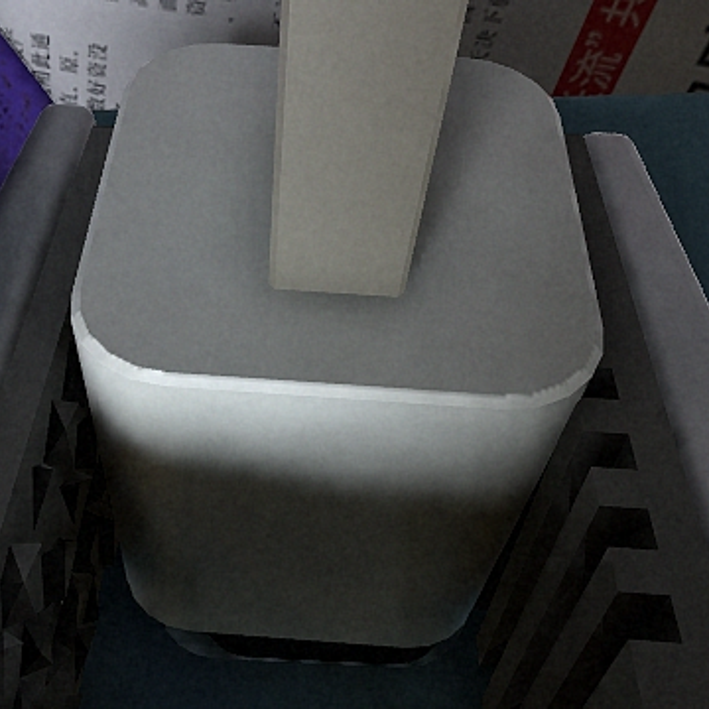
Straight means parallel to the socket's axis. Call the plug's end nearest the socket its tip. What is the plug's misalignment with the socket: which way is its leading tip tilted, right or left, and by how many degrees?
Left, 7 degrees
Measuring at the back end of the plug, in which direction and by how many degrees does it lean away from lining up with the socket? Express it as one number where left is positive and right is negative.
-7°
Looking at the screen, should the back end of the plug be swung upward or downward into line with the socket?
downward
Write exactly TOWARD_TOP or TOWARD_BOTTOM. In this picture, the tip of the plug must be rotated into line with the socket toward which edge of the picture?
TOWARD_TOP
